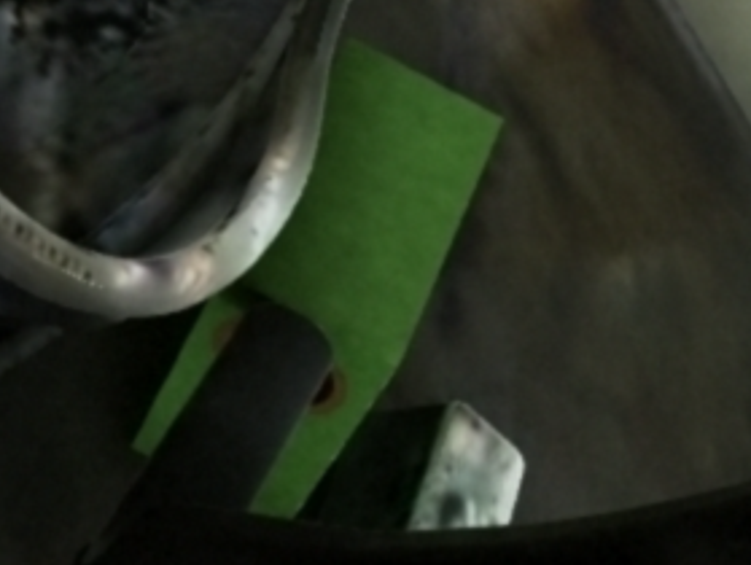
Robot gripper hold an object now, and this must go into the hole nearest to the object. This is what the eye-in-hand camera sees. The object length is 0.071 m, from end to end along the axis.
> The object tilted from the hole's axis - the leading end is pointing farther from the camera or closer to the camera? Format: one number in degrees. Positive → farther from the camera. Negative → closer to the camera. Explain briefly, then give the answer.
Leading end at (295, 329)
20 mm back along its center line: (211, 465)
If it were straight, that would be at (227, 466)
The difference has a component of 8.1 px farther from the camera
At about 5.26 px/mm, that's 8.1 / 5.26 = 1.5 mm
Its back end leans asin(1.5 / 20) = 4° that way, so its leading end points closer to the camera
Final answer: -4
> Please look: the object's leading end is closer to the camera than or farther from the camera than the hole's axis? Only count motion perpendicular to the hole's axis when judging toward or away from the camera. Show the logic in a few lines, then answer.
Leading end at (295, 329), hole at (279, 366)
Gap along the axis ≈ 1.3 mm
Pushed straight in, it lands at (299, 321)
Its miss has a component of 48.9 px closer to the camera
Scale that way ≈ 5.27 px/mm
Offset = 48.9 / 5.27 = 9.3 mm
Final answer: Closer
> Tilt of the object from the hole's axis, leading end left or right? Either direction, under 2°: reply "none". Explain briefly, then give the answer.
Leading end at (295, 329)
20 mm back along its center line: (211, 465)
If it were straight, that would be at (227, 466)
The difference has a component of 14.9 px left
At about 9.49 px/mm, that's 14.9 / 9.49 = 1.6 mm
Its back end leans asin(1.6 / 20) = 5° that way, so its leading end points right
Final answer: Right
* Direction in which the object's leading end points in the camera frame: [0.45, -0.61, 0.66]
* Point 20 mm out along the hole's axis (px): (213, 500)
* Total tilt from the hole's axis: 6°
